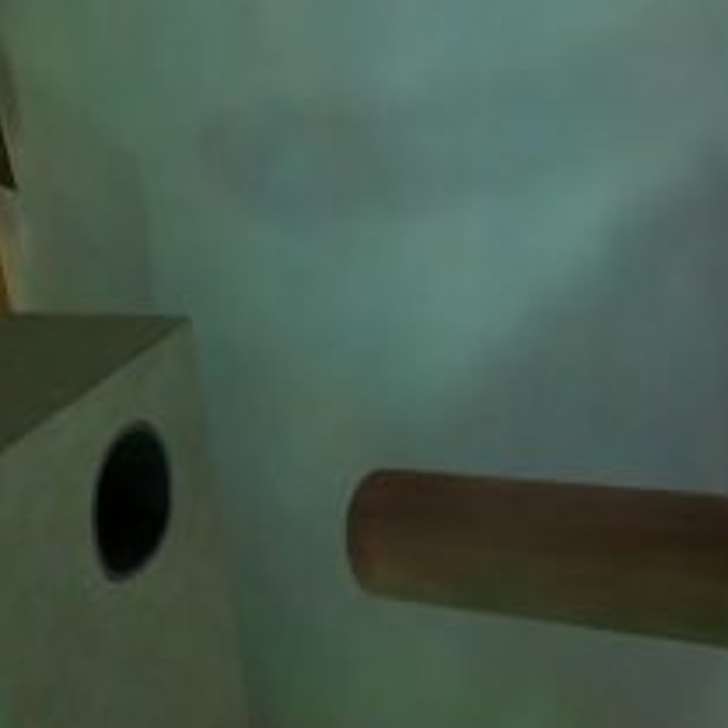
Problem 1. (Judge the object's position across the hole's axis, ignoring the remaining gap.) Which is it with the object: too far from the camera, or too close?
Too close to the camera, 3.8 mm.

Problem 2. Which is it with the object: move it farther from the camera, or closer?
Move it farther from the camera, 3.8 mm.
